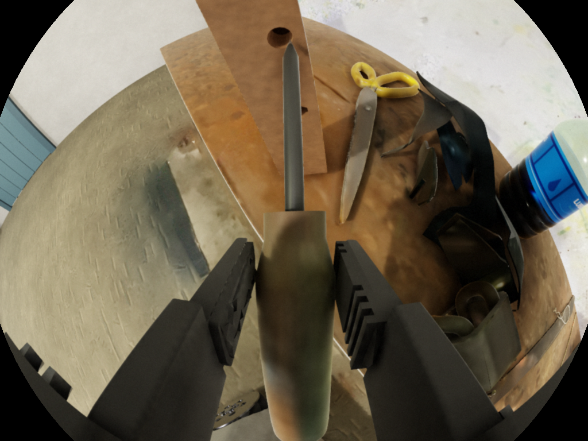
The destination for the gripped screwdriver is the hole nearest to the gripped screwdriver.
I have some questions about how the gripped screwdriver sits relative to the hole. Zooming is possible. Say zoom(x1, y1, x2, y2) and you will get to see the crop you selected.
zoom(240, 0, 340, 100)
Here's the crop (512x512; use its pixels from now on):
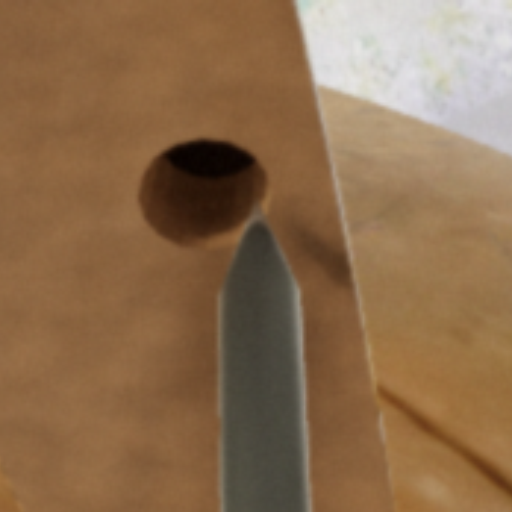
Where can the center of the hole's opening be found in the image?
(204, 195)
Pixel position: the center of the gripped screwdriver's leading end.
(256, 197)
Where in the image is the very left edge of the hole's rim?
(137, 194)
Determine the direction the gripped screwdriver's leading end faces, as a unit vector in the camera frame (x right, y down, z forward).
[-0.03, -1.00, 0.00]
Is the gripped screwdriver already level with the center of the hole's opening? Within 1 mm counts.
Yes
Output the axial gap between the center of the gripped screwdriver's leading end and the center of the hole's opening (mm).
0.2 mm
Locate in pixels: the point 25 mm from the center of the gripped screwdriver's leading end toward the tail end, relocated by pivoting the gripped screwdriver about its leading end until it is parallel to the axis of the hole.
(256, 322)
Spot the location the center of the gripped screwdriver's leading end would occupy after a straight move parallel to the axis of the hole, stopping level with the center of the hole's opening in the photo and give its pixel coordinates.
(256, 196)
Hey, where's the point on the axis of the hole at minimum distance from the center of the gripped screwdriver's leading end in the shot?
(204, 196)
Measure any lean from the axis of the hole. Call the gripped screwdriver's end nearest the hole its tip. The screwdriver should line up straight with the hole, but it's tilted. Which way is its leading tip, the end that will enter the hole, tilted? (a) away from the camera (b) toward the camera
b
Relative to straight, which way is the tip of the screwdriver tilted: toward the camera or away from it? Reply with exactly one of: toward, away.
toward
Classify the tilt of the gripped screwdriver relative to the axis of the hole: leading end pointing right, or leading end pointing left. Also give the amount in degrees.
Left, 3°
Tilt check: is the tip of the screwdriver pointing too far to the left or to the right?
left
